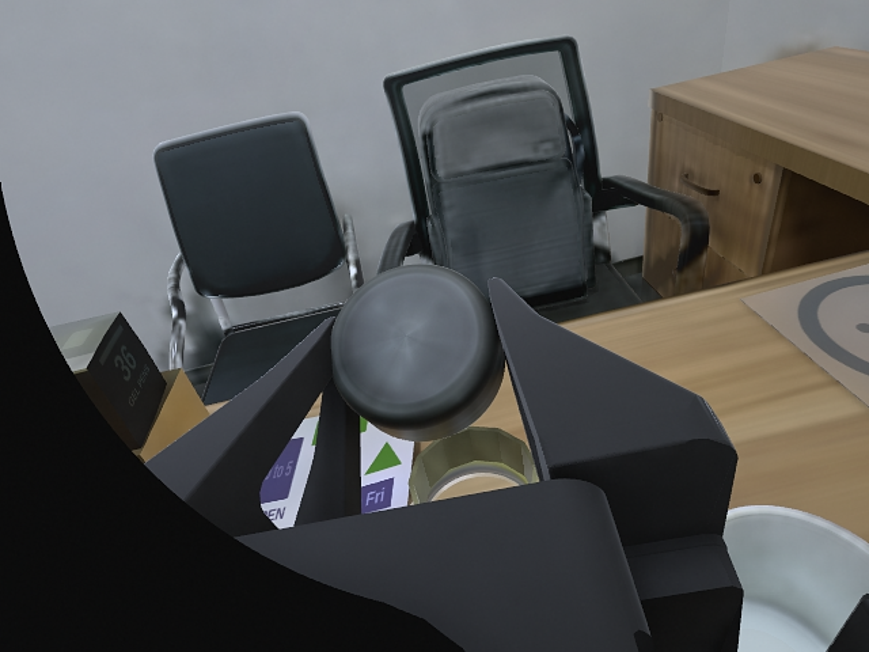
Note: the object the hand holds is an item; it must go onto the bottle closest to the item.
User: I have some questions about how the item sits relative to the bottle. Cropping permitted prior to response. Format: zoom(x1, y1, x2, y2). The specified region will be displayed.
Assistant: zoom(290, 190, 740, 640)
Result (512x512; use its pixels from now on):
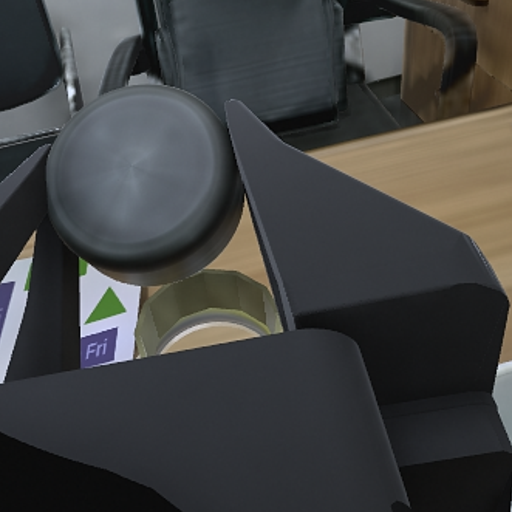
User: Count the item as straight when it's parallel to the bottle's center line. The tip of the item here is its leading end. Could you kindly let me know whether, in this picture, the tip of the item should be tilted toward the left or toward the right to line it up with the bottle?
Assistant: The tip should be tilted toward the left.
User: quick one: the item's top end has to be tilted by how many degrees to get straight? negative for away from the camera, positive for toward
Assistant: -29.0°
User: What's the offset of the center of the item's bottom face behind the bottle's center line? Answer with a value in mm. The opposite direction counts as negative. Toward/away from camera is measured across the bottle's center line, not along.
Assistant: 13.8
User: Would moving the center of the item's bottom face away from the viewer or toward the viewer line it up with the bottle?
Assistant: Toward
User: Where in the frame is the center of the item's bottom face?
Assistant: (153, 195)
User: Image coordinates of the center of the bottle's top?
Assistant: (206, 324)
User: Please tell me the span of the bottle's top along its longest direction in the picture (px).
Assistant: 149 px
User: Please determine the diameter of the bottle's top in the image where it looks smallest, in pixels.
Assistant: 121 px
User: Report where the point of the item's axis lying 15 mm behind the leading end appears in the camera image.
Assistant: (136, 171)
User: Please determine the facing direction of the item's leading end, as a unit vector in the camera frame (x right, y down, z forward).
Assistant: [0.23, 0.39, 0.89]
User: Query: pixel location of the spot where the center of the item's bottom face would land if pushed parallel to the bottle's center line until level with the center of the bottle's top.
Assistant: (176, 286)
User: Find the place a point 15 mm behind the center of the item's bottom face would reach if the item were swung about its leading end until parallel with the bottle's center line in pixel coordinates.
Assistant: (140, 142)
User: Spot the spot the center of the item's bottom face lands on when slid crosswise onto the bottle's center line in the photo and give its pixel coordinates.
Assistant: (186, 229)
